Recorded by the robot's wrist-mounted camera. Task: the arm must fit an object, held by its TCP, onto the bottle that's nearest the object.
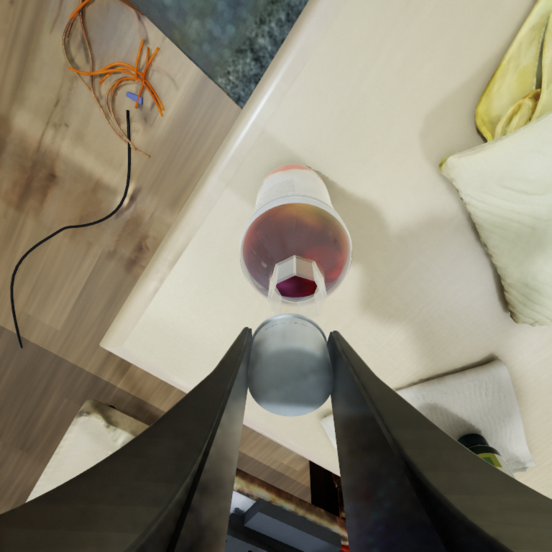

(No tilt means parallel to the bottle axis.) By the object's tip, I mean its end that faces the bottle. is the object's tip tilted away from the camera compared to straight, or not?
yes

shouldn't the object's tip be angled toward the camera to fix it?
yes

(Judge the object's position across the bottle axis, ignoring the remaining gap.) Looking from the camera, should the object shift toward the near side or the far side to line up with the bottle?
Near side

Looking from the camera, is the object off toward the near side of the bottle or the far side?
Far side
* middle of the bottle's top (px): (296, 299)
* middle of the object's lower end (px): (288, 347)
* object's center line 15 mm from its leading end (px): (289, 369)
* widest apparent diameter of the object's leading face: 77 px
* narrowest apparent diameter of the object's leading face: 67 px
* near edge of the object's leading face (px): (288, 312)
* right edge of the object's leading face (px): (327, 347)
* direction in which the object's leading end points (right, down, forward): [0.02, -0.33, 0.94]
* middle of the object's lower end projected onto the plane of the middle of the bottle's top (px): (289, 326)
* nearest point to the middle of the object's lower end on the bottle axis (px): (297, 318)
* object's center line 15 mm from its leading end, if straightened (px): (288, 372)
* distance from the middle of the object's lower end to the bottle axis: 14.5 mm
